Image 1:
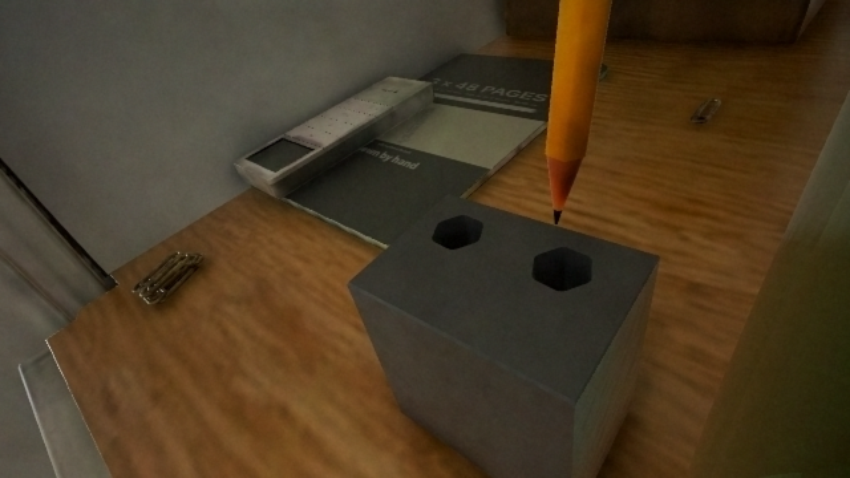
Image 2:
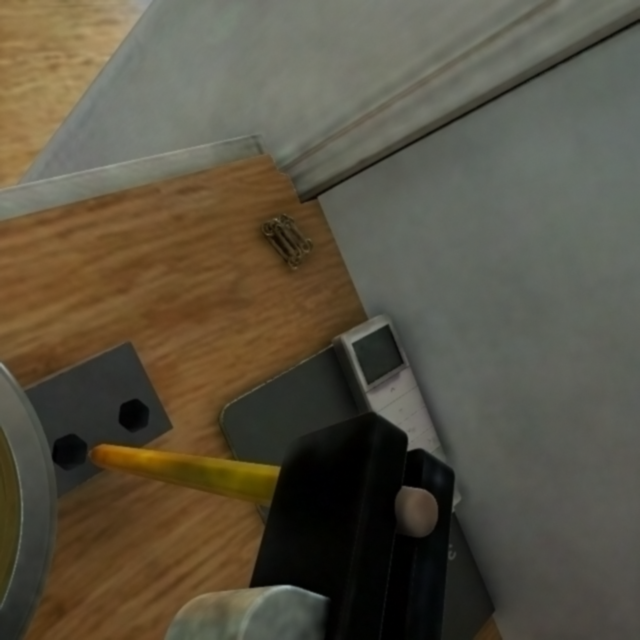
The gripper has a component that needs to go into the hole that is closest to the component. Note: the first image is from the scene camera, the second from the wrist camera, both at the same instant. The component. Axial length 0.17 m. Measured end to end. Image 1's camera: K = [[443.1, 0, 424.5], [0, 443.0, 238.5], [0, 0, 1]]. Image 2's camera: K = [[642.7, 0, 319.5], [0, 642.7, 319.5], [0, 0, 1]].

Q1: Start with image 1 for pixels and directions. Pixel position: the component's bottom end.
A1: (556, 224)
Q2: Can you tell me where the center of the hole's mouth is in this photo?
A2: (562, 268)
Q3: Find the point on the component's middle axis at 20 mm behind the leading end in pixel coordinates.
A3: (567, 134)
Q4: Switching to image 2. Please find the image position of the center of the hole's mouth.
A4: (69, 451)
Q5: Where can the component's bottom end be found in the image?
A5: (87, 453)
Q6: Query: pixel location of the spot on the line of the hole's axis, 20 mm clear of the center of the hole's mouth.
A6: (89, 450)
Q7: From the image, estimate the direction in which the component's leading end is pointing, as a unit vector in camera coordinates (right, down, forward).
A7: [-0.57, 0.12, 0.81]
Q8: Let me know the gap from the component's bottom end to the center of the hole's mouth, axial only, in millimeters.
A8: 9.4
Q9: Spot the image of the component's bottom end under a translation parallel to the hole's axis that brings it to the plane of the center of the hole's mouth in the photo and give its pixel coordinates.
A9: (78, 453)
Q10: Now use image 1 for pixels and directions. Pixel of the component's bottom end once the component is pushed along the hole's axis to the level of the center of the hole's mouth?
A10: (556, 258)
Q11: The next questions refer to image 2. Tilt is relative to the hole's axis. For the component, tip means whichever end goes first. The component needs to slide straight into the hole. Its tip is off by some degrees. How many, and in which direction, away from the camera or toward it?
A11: 4 degrees, away from the camera.
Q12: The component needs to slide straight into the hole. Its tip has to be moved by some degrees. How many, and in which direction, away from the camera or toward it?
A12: 4 degrees, toward the camera.
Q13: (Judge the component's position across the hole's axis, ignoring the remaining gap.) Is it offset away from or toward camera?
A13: Away
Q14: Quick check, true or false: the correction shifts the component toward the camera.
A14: True
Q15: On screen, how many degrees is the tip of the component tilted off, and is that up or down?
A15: 4°, up
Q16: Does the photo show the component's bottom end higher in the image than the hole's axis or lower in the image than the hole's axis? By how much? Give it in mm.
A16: 0.9 mm lower
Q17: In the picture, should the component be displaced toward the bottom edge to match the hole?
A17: No
